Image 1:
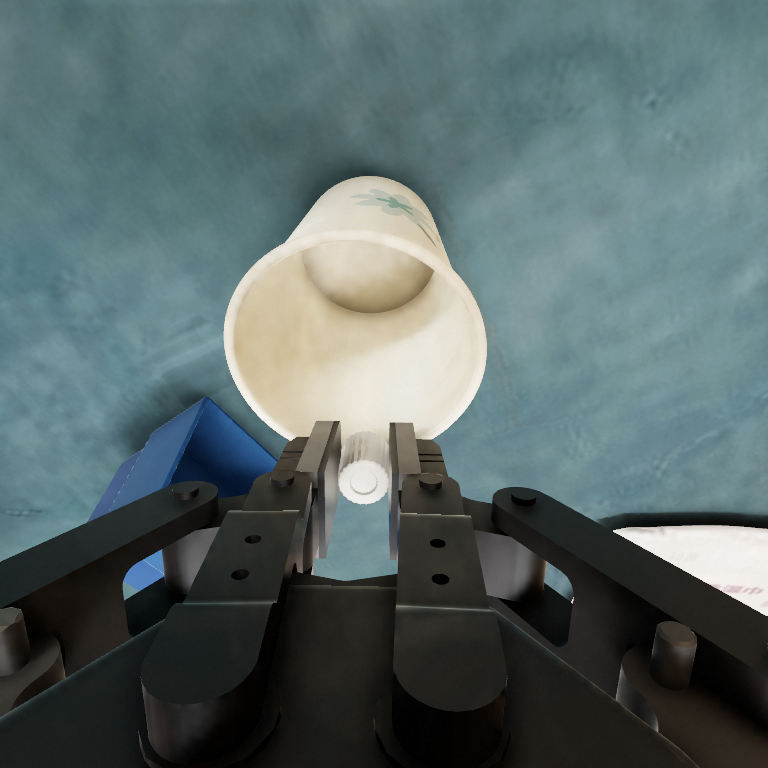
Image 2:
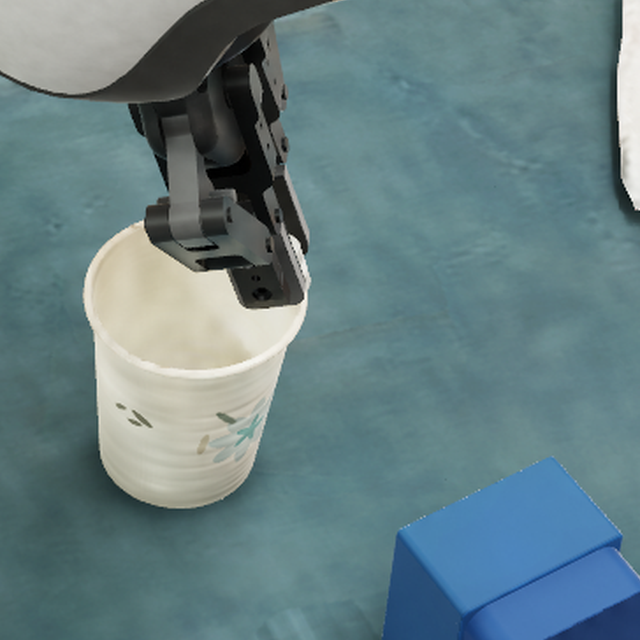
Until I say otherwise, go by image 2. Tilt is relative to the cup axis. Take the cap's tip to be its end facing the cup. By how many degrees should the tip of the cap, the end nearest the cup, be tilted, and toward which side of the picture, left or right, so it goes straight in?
14° to the left
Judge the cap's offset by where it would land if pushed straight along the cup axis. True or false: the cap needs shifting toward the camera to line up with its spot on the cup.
True
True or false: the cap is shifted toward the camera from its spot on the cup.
False
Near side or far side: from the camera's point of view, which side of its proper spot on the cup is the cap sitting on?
Far side
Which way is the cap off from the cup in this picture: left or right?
right
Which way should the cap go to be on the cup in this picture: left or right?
left
